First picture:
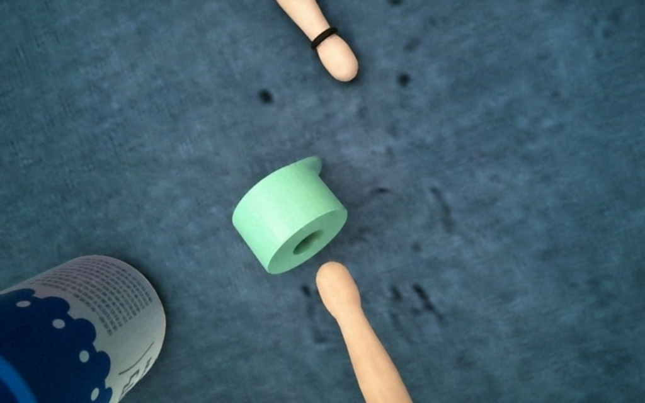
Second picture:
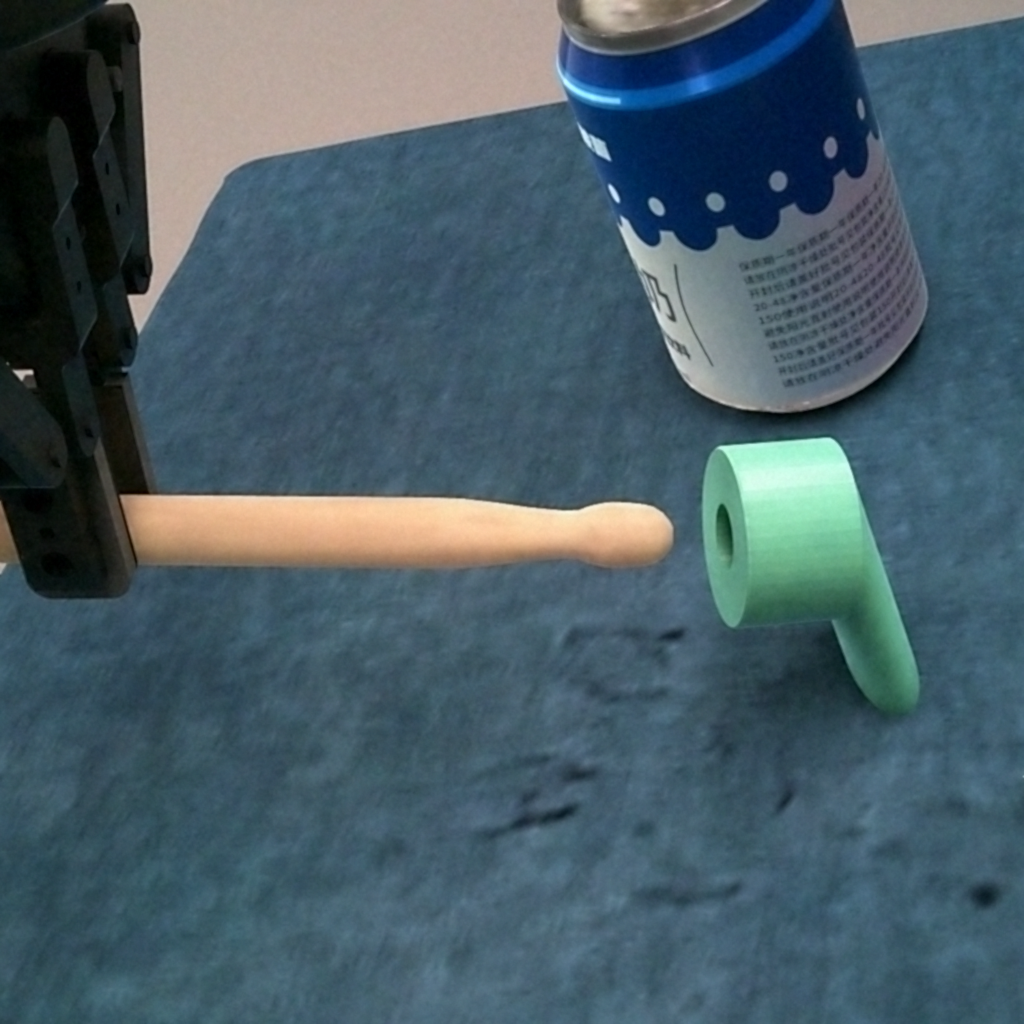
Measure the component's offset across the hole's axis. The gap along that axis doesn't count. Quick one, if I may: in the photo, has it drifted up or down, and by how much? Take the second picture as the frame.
Up, 1.3 mm

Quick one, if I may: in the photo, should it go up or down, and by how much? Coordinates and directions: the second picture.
Down, 1.3 mm

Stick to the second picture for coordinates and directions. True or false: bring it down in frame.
True

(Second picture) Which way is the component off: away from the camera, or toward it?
toward

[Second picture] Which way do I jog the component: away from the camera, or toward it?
away

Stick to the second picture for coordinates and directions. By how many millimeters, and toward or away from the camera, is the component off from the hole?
2.4 mm toward the camera.

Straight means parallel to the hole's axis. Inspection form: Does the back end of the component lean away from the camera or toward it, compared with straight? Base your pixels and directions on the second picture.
The back end leans 15° away from the camera.

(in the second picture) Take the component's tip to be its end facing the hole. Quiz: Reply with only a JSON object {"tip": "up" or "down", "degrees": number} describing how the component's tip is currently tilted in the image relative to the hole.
{"tip": "down", "degrees": 6}

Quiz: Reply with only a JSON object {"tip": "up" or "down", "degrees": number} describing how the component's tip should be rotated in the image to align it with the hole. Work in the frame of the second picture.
{"tip": "up", "degrees": 6}
